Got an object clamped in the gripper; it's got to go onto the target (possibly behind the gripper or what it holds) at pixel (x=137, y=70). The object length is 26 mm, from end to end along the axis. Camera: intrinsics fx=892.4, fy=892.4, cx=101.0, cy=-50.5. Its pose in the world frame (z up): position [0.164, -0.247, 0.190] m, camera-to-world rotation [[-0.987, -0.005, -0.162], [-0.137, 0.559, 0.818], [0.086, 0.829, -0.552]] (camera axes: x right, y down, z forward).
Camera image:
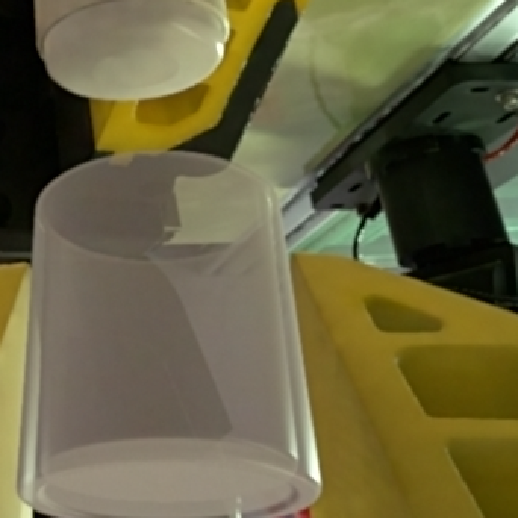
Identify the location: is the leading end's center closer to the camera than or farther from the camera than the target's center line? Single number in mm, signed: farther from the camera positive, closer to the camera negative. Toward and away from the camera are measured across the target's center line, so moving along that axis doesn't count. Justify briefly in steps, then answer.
Leading end at (157, 211), target at (137, 70)
Gap along the axis ≈ 16.2 mm
Pushed straight on, it lands at (140, 71)
Its miss has a component of 1.7 px farther from the camera
Scale that way ≈ 3.8 px/mm
Offset = 1.7 / 3.8 = 0.4 mm
Final answer: +0.4
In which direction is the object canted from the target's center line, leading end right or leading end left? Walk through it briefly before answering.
Leading end at (157, 211)
20 mm back along its center line: (164, 419)
If it were straight, that would be at (183, 425)
The difference has a component of 17.7 px left
At about 10.98 px/mm, that's 17.7 / 10.98 = 1.6 mm
Its back end leans asin(1.6 / 20) = 5° that way, so its leading end points right
Final answer: right
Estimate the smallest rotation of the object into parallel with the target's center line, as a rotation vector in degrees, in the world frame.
[-8, -7, 0]
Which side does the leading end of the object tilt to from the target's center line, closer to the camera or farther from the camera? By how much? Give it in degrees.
farther, 10°
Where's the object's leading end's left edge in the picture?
(37, 216)
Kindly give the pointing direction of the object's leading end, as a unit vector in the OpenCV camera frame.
[0.01, -0.73, 0.68]
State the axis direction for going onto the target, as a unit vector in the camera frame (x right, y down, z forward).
[-0.09, -0.83, 0.55]
